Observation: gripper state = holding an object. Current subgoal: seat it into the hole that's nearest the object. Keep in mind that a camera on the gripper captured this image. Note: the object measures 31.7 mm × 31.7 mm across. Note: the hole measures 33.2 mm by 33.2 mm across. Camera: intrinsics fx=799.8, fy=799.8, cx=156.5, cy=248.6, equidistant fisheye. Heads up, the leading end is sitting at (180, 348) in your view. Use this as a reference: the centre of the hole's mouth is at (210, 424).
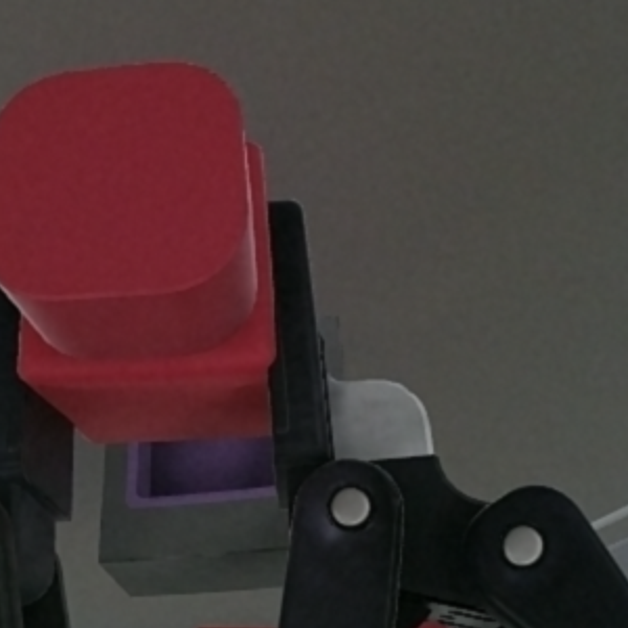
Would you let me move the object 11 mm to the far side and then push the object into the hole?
Not yet. Swing the object's tail end 16° to the far side, pivoting on its leading end. Then make that move, and push it straight in.
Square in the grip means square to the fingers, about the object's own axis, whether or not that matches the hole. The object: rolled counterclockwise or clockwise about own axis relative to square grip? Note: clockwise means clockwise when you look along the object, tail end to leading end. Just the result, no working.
Clockwise
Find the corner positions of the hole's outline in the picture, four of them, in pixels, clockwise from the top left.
(140, 370), (280, 353), (290, 484), (136, 498)
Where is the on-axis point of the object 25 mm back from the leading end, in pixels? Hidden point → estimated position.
(158, 291)
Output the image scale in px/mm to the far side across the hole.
3.9
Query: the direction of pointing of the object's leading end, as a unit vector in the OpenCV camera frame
[0.16, 0.43, 0.89]
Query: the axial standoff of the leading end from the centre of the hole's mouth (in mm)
46
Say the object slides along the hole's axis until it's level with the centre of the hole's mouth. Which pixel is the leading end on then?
(227, 465)
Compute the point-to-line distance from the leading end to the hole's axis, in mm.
11
